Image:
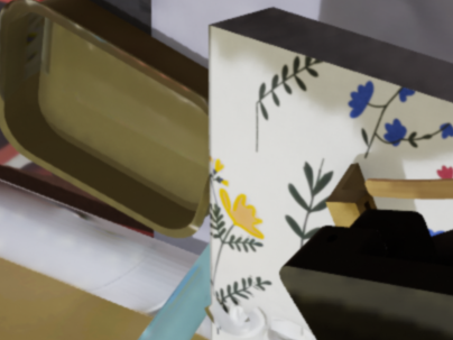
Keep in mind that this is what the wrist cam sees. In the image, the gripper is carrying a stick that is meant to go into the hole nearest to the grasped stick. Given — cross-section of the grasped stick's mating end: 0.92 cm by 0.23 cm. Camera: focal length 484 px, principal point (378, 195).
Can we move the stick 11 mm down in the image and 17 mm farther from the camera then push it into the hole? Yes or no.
No. Roll the stick 5° clockwise, as seen from its back end. Then make that move, and slide it straight in.
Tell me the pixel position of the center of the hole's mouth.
(369, 211)
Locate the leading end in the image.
(367, 187)
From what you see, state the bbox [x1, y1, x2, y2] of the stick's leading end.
[363, 178, 372, 196]
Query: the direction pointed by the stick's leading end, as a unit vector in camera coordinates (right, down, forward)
[-0.77, -0.02, 0.64]
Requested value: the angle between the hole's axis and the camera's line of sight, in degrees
49
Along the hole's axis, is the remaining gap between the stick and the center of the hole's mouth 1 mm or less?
no
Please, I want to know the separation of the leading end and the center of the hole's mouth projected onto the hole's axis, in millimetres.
13
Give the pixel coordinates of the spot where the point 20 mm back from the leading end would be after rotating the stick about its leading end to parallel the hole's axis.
(401, 188)
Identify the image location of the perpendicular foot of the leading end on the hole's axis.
(389, 212)
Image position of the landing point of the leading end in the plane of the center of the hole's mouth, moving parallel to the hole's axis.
(347, 187)
